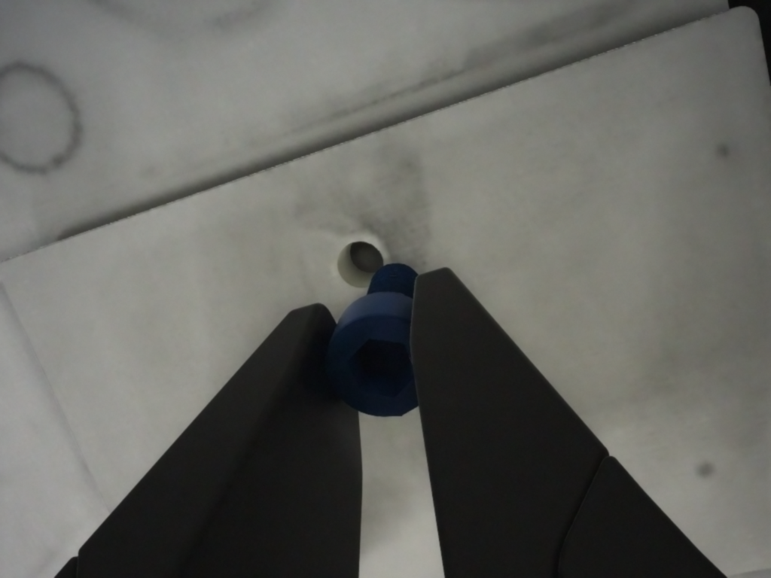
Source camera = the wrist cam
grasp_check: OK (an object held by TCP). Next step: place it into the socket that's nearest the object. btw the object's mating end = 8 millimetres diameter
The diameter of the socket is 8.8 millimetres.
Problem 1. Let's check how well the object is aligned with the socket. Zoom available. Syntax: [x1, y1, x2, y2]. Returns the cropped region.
[310, 200, 510, 400]
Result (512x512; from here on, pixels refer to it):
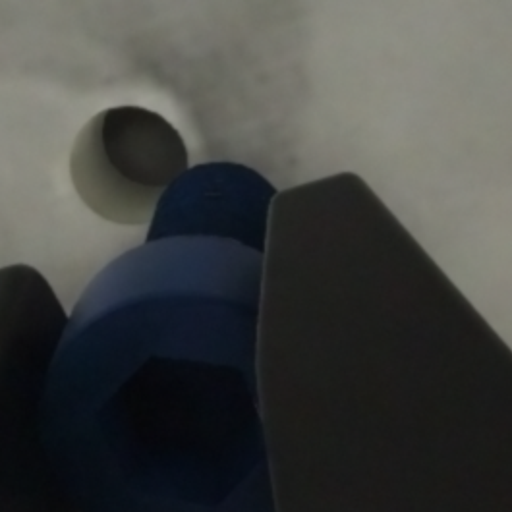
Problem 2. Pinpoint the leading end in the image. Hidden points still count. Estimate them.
[221, 222]
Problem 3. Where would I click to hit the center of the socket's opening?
[129, 165]
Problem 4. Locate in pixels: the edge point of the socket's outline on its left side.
[70, 164]
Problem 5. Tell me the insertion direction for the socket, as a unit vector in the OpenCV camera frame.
[0.11, -0.23, 0.97]
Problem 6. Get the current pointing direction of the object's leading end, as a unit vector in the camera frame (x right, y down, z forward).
[0.08, -0.32, 0.94]
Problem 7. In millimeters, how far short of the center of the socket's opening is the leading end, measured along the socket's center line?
Unclear when looking along the axis: roughly 16 to 28 mm. A side view would settle it.
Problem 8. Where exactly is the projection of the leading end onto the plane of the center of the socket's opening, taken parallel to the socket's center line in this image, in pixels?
[246, 162]
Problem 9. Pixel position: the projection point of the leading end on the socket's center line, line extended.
[78, 226]
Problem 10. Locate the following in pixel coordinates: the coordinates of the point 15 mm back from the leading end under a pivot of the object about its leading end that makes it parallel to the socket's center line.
[192, 290]
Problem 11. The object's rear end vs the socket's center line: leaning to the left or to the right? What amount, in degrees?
Right, 2 degrees
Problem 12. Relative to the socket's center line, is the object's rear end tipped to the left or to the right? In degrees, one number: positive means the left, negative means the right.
-2
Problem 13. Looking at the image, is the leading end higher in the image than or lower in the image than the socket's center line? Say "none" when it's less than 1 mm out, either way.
none
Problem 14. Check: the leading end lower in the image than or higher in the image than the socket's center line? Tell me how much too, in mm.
Higher, 0.5 mm
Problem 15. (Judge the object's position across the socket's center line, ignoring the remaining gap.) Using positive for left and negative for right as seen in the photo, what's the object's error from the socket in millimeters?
-8.8 mm
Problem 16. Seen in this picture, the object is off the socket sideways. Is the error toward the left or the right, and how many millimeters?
Toward the right, 8.8 mm
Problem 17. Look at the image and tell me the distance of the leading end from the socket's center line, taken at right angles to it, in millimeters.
8.9 mm
